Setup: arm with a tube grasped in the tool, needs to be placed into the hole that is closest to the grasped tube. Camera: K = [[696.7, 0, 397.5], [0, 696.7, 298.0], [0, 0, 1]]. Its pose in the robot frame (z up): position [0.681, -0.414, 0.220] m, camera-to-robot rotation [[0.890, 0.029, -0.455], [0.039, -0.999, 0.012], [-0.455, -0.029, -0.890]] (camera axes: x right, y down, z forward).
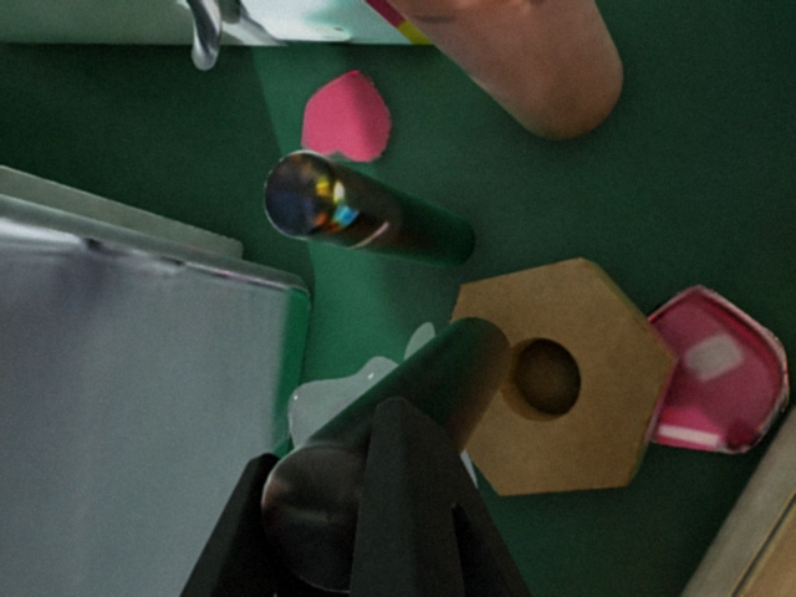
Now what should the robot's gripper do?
Swing the tube's tail end 12° up in the image and 8° away from the camera, pivoting on its leading end. Shift the tube 10 mm down in the image and 7 mm toward the camera. Then push it straight in.
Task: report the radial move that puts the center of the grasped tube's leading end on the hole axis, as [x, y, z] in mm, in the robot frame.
[9.7, -7.8, 0.0]
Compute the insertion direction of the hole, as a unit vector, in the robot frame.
[0.00, 0.00, -1.00]
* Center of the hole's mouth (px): (538,379)
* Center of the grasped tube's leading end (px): (473,354)
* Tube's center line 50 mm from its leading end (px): (424,411)
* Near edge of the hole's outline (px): (580,372)
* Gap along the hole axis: 27 mm
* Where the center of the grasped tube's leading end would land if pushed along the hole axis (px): (506,350)
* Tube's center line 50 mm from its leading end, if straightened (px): (381,365)
